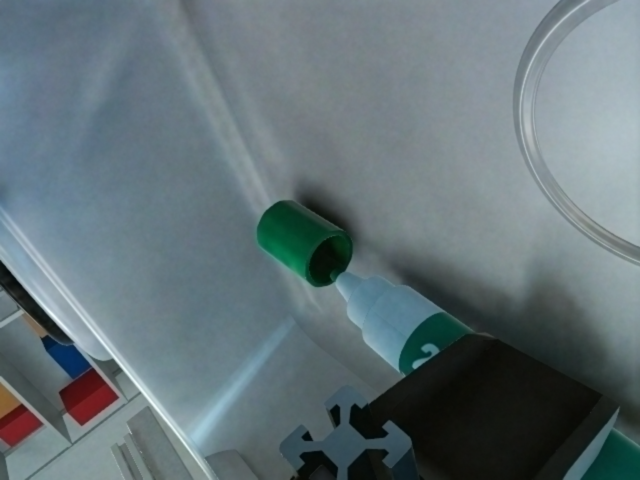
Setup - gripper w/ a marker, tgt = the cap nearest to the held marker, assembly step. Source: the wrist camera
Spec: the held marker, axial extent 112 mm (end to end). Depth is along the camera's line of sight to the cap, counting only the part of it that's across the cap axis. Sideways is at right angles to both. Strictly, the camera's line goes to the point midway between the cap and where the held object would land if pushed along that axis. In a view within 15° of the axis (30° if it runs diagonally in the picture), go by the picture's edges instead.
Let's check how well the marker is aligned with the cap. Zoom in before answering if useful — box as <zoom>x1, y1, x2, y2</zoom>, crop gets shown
<zoom>290, 220, 420, 350</zoom>
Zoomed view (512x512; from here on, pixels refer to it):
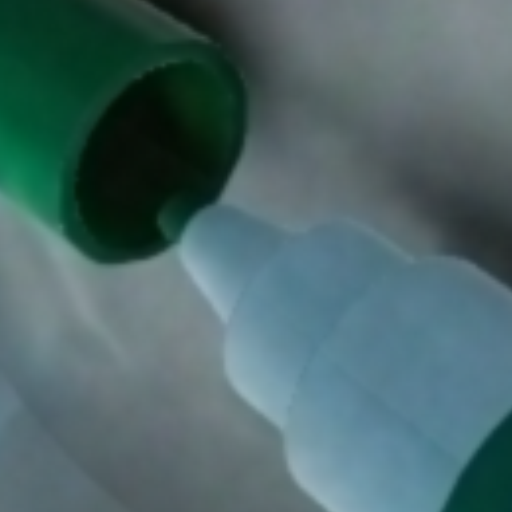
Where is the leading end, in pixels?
(174, 209)
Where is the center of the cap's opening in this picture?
(158, 156)
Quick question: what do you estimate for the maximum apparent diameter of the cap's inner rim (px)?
205
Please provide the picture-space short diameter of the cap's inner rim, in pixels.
130
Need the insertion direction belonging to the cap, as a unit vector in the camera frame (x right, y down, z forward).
[-0.63, -0.40, 0.67]
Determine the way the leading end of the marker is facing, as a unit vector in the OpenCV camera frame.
[-0.59, -0.43, 0.68]
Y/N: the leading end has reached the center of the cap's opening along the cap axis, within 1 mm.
yes
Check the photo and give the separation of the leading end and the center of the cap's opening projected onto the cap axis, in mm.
1
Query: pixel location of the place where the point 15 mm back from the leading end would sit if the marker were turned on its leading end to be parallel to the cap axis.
(325, 312)
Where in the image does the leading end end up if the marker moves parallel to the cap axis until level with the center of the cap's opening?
(167, 204)
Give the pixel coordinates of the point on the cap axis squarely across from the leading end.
(166, 161)
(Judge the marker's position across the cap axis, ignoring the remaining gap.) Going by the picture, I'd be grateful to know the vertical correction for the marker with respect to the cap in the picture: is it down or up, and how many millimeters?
Up, 2 mm
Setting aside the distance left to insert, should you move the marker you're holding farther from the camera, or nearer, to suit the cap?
Nearer
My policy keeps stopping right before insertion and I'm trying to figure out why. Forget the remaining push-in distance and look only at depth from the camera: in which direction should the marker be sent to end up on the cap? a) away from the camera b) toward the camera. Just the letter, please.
b
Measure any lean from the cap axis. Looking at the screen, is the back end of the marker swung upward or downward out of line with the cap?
downward
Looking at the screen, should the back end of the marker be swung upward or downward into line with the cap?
upward
